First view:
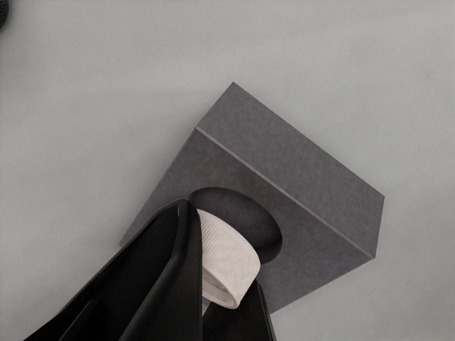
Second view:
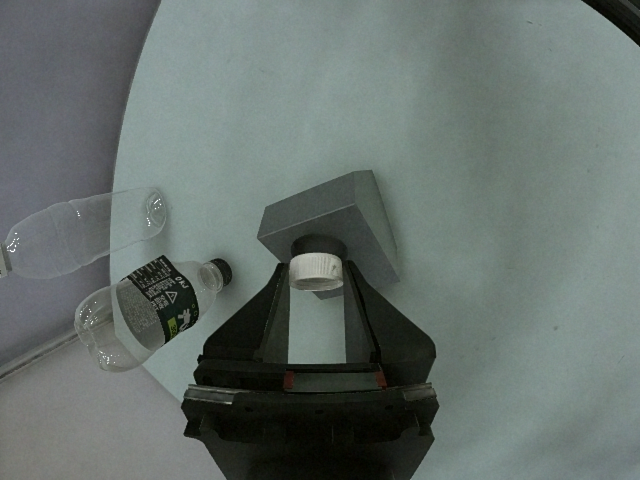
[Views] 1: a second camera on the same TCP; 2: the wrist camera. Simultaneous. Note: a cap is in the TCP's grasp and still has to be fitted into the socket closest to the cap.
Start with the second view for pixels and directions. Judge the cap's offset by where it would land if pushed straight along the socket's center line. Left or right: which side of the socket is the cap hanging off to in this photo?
left
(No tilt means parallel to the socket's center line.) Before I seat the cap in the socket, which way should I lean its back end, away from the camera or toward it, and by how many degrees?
Toward the camera, by 18 degrees.
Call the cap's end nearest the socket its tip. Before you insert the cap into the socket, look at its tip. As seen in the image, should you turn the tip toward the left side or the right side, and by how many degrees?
The right side, 6 degrees
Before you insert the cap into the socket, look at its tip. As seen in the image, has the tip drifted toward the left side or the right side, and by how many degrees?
The left side, 6 degrees
